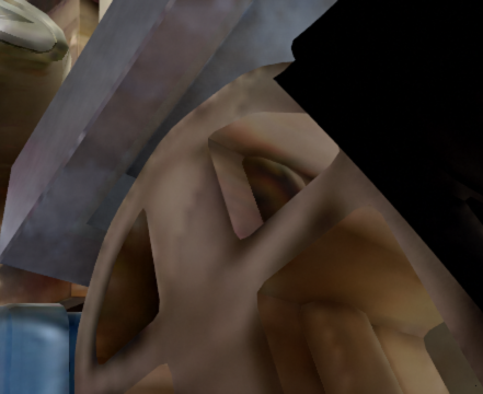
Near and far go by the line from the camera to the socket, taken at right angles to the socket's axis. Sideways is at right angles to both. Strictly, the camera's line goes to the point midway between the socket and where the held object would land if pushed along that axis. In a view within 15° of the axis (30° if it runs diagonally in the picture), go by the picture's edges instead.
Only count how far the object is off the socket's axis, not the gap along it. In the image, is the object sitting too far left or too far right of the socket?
Left
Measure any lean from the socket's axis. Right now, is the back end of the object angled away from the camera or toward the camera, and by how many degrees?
Away from the camera, 5.9 degrees
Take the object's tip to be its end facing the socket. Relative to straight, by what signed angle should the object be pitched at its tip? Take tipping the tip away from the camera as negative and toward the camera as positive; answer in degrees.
-5.9°
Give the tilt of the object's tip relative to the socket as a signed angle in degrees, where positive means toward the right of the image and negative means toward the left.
+2.4°
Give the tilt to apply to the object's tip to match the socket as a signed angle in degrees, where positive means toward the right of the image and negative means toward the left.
-2.4°
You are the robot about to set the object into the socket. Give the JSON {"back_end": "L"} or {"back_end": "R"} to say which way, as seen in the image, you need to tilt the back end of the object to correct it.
{"back_end": "R"}
